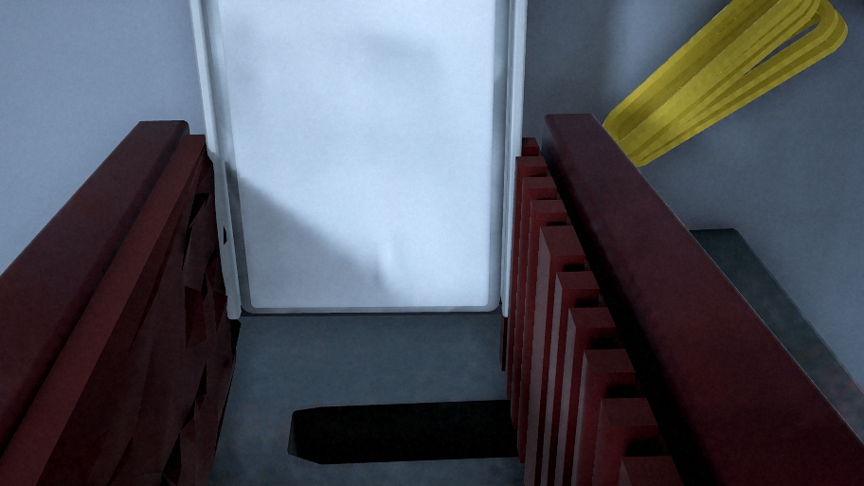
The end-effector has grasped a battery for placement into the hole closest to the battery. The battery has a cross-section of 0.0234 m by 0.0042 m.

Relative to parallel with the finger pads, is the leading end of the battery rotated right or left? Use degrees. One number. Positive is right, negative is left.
1
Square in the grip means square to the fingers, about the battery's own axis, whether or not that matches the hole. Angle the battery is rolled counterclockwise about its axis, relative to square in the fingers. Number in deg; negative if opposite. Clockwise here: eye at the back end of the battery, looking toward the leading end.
-2
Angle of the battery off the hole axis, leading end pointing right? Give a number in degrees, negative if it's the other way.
-1
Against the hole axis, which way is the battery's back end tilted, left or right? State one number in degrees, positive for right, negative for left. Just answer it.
1
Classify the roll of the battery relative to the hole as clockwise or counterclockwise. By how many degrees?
clockwise, 2°
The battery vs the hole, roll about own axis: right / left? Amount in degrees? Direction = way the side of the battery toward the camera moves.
left, 2°
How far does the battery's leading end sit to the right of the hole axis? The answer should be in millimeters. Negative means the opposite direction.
-5.8
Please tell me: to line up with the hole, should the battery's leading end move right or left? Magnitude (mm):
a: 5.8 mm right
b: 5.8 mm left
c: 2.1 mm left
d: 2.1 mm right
a
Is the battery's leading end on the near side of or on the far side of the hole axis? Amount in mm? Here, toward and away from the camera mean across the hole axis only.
far side, 0.1 mm
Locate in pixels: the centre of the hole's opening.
(444, 429)
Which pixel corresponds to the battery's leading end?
(371, 313)
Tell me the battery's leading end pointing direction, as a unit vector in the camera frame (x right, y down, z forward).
[0.03, 0.89, 0.46]
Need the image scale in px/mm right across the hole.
11.3
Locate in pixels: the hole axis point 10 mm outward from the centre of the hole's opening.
(442, 333)
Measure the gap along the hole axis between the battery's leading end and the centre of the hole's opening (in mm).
12.2 mm
